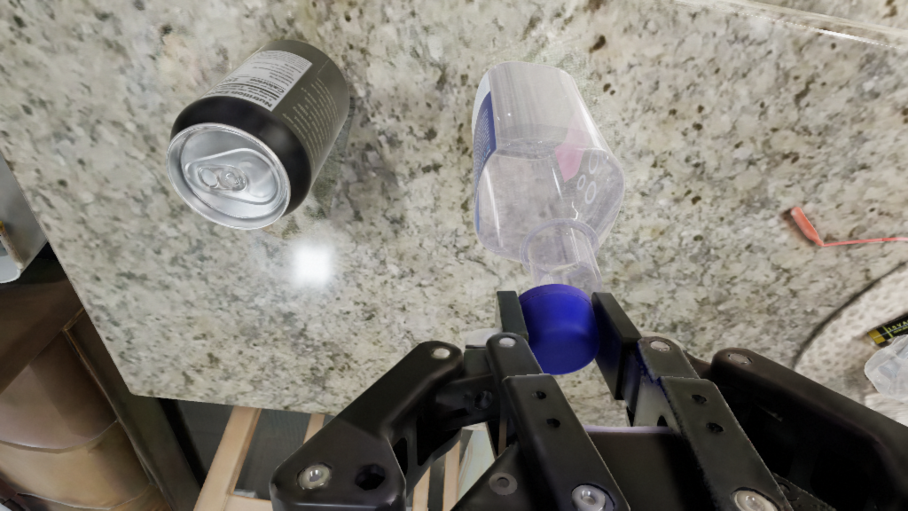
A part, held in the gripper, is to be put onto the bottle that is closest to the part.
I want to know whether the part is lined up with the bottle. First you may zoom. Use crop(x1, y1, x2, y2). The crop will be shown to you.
crop(460, 200, 660, 400)
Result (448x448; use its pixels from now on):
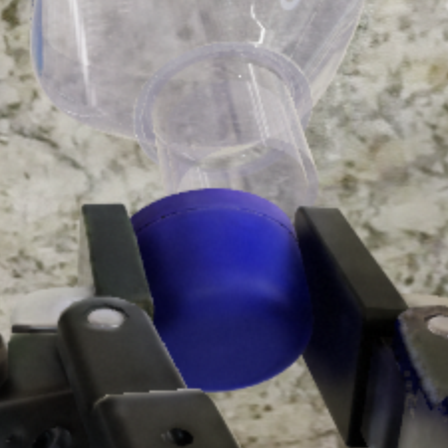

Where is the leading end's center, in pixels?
(202, 248)

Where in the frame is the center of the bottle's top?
(241, 193)

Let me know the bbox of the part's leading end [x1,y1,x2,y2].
[111, 186, 295, 303]

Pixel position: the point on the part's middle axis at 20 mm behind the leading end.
(220, 349)

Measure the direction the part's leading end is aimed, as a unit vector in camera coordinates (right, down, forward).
[0.02, -0.69, 0.73]

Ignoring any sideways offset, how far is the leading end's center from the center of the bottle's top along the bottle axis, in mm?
5 mm

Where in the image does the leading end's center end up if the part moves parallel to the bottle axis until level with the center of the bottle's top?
(198, 226)

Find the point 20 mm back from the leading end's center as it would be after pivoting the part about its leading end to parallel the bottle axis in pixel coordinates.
(221, 343)

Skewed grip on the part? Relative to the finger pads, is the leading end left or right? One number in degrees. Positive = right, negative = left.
0

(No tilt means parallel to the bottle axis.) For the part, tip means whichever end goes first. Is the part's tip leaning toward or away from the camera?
It's leaning toward the camera.

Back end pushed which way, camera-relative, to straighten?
Toward the camera.

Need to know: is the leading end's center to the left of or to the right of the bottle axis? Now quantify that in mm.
Left, 8 mm

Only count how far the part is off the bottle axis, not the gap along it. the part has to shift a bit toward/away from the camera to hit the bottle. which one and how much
toward, 6 mm

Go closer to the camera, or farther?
Closer.
